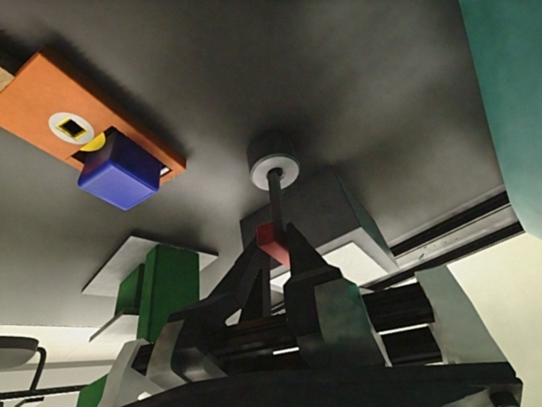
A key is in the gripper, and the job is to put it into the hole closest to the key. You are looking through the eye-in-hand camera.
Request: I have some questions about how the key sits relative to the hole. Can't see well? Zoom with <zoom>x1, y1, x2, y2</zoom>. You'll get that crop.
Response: <zoom>220, 120, 320, 220</zoom>
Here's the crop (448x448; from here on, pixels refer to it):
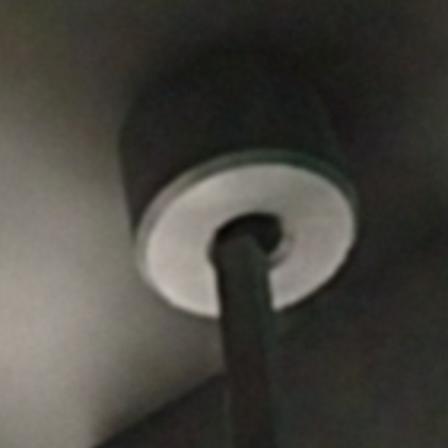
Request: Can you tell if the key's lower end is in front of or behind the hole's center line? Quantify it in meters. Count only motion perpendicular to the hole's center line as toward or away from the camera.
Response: in front, 0.0042 m
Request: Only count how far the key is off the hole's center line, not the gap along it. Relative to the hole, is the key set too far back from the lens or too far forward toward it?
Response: Too far forward toward the lens, 4.2 mm.
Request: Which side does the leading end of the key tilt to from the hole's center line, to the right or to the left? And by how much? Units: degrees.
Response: right, 6°
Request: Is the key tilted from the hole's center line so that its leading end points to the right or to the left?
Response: right
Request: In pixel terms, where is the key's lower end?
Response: (239, 250)
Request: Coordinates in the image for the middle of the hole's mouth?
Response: (250, 245)
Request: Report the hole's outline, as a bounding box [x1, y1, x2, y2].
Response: [208, 214, 292, 275]
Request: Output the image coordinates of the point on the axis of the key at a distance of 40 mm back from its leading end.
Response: (260, 427)
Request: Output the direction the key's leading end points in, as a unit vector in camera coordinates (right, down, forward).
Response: [-0.08, -0.80, 0.60]
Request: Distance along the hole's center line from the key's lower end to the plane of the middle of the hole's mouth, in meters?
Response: 0.0044 m
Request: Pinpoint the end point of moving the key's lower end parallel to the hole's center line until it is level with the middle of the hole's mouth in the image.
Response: (234, 234)
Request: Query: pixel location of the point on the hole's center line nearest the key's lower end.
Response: (255, 262)
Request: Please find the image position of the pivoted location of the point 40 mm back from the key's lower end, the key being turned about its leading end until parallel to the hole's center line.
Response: (285, 421)
